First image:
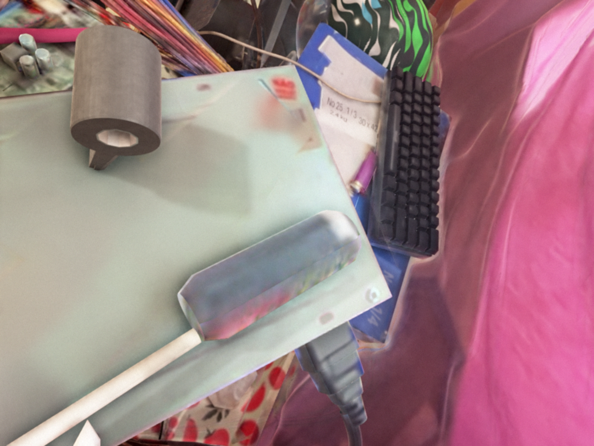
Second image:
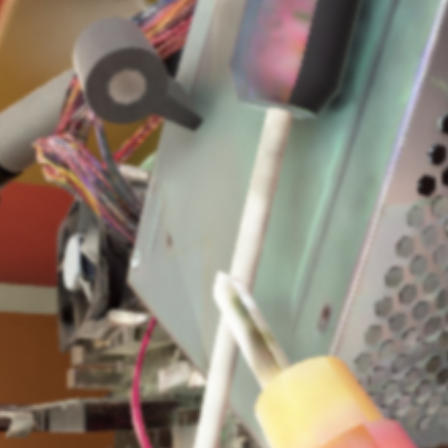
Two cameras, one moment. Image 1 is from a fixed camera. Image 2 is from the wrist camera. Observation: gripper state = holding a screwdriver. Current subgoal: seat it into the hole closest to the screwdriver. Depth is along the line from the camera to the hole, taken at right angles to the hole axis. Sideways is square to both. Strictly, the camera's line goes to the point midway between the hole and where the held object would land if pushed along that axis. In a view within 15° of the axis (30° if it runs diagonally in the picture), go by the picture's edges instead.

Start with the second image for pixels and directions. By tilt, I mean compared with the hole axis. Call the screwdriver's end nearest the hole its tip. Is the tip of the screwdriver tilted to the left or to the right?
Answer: The tip is tilted to the left.

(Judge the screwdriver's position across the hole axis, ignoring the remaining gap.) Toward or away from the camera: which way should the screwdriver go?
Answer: Toward the camera
